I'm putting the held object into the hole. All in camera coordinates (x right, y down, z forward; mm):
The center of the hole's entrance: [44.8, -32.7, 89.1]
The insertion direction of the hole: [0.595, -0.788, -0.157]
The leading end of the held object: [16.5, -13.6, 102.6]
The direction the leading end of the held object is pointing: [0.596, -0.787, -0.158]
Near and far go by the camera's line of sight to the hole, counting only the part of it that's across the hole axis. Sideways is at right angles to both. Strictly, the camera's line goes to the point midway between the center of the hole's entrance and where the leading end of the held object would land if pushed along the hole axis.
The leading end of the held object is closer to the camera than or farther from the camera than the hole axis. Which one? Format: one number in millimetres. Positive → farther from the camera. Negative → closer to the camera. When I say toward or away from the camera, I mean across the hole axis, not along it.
7
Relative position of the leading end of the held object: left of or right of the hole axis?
Left
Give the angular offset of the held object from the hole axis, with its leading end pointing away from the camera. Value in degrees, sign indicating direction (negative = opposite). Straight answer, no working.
0
